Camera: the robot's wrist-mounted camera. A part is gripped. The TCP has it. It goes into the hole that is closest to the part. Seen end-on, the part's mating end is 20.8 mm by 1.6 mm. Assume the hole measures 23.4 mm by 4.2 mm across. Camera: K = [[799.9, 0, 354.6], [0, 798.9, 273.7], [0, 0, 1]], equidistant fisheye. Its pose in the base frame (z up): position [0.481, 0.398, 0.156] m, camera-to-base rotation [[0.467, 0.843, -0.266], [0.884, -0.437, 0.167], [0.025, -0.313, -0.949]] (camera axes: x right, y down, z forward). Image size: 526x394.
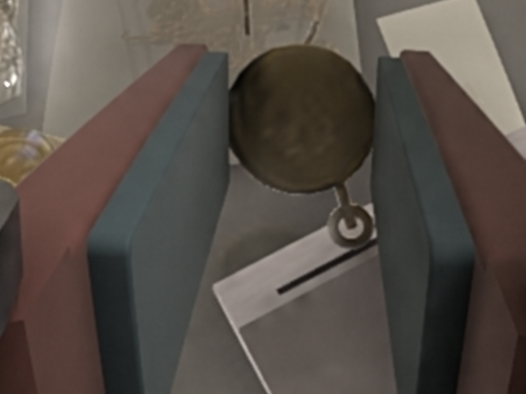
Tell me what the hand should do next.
Swing the part's rear end 9° away from the camera, pivoting on its leading end. Roll it 20° counterclockwise, as seen from its rear end. Move the part 2.5 mm left. Then slide it straight in.
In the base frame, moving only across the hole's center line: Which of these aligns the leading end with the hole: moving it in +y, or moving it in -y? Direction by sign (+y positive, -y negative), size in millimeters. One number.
-2.4
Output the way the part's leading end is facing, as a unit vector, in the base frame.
[0.75, 0.06, -0.66]
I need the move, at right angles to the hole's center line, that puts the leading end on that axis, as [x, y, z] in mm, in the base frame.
[-0.2, -2.4, -0.4]
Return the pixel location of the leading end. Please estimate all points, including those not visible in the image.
(360, 246)
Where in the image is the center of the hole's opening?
(346, 256)
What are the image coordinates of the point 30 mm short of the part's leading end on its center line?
(272, 61)
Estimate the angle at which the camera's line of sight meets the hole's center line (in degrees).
74°
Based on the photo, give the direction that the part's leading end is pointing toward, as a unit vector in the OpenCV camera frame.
[0.39, 0.81, 0.43]
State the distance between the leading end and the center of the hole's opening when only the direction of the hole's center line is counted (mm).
0.5 mm
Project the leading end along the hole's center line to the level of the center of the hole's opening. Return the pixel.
(361, 249)
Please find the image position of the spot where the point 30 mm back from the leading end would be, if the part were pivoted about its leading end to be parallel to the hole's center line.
(273, 57)
